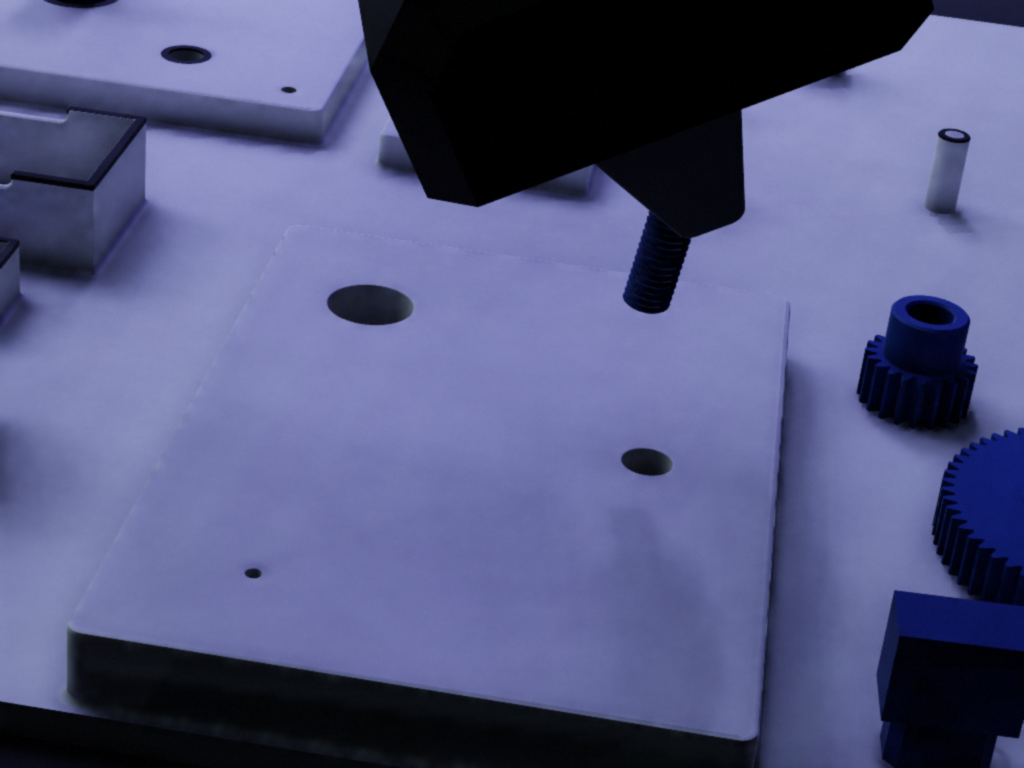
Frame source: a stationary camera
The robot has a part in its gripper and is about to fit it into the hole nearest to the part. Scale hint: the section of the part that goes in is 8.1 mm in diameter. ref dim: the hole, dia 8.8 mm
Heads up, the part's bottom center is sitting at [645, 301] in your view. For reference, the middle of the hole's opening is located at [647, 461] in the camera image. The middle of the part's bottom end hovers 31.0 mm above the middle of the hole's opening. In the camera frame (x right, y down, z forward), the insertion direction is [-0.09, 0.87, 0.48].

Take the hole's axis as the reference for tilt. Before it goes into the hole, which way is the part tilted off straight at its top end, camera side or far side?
Camera side
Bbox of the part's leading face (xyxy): [622, 287, 669, 315]
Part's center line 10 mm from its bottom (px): [661, 252]
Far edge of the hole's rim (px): [649, 448]
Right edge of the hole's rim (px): [672, 465]
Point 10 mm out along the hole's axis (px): [654, 412]
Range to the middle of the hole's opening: 39.5 cm
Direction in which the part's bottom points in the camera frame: [-0.23, 0.80, 0.56]
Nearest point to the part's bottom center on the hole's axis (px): [669, 305]
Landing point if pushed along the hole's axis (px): [624, 457]
